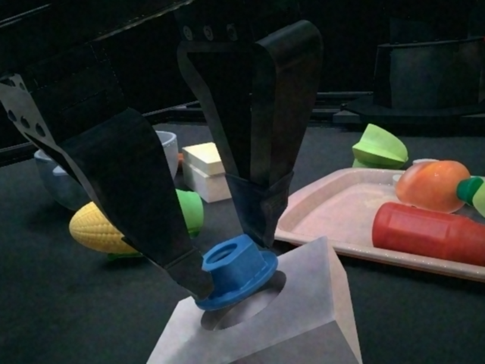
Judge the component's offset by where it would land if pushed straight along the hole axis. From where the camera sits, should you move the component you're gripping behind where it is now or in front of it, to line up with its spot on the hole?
In front

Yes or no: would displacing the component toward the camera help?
Yes

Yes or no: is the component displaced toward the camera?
No

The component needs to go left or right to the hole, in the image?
Left

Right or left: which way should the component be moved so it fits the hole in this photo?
left

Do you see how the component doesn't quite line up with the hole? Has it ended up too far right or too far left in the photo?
It's ended up too far right.
